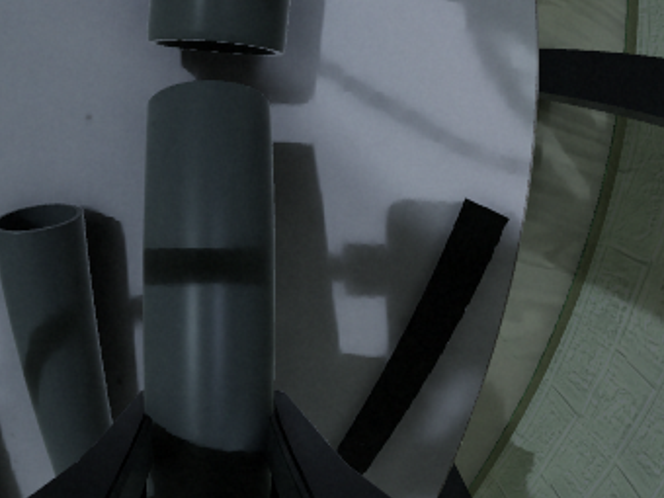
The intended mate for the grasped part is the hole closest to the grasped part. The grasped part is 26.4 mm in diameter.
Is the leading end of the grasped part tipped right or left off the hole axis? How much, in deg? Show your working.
Leading end at x=208, y=107
50 mm back along its center line: x=208, y=345
If it were straight, that would be at x=191, y=311
The difference has a component of 18.3 px right
At about 4.41 px/mm, that's 18.3 / 4.41 = 4.1 mm
Its back end leans asin(4.1 / 50) = 5° that way, so its leading end points left
Final answer: 5 degrees left

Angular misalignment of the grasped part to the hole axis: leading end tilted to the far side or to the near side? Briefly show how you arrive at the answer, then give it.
If it were straight, the grasped part would be seen about 93° from end-on
It's seen about 66° from end-on
Its back end leans 93 - 66 = 27° to the near side, so its leading end points to the far side
Final answer: far side

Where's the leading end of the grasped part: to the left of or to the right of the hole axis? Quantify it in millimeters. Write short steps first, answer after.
Leading end at x=208, y=107, hole at x=215, y=46
Gap along the axis ≈ 14.4 mm
Pushed straight in, it lands at x=214, y=42
Its miss has a component of 1.4 px left
Scale that way ≈ 4.54 px/mm
Offset = 1.4 / 4.54 = 0.3 mm
Final answer: 0.3 mm left

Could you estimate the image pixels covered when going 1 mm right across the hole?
4.3

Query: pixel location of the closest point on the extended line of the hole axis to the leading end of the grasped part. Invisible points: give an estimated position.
x=210, y=105

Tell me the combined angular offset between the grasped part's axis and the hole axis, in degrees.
28
